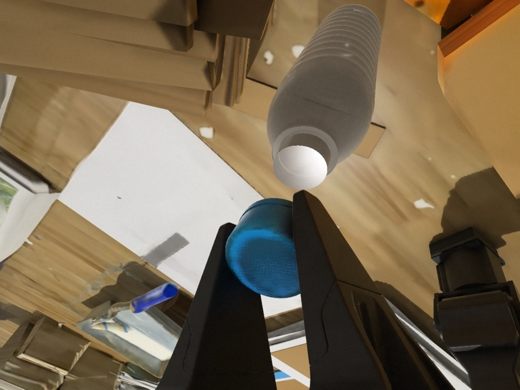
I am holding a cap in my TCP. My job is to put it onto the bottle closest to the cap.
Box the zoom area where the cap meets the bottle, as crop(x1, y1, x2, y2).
crop(150, 60, 420, 330)
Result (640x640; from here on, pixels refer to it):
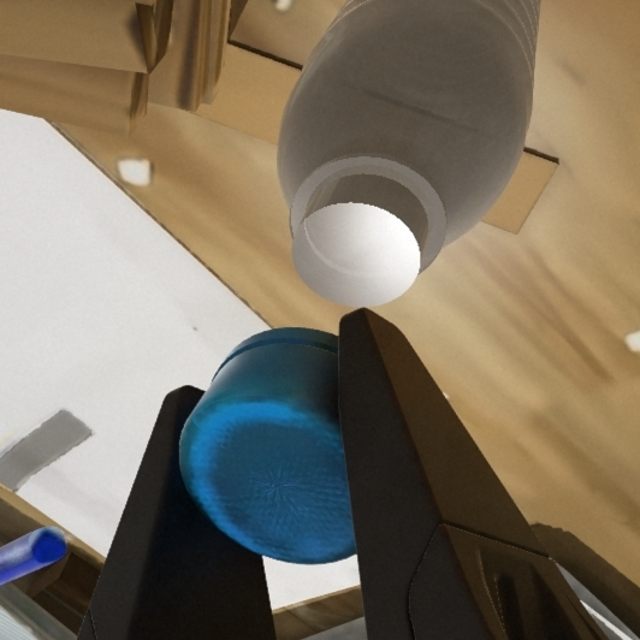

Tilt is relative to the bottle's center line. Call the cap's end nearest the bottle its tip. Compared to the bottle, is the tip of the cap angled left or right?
Right.

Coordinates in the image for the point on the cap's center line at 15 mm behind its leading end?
(281, 481)

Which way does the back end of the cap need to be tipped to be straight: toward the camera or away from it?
The back end needs to be tipped away from the camera.

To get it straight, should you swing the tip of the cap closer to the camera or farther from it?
closer

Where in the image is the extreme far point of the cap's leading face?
(290, 488)

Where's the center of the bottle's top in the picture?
(354, 257)

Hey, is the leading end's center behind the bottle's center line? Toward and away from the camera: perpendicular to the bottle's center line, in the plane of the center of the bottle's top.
No

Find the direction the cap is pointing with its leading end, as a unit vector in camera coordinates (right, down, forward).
[0.33, -0.49, 0.81]

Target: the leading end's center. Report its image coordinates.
(311, 416)

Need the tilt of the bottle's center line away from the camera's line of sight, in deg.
37 deg

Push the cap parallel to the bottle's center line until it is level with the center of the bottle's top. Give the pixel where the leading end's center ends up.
(357, 239)

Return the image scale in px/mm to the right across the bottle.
5.0

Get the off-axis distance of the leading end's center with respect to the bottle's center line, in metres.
0.0045 m
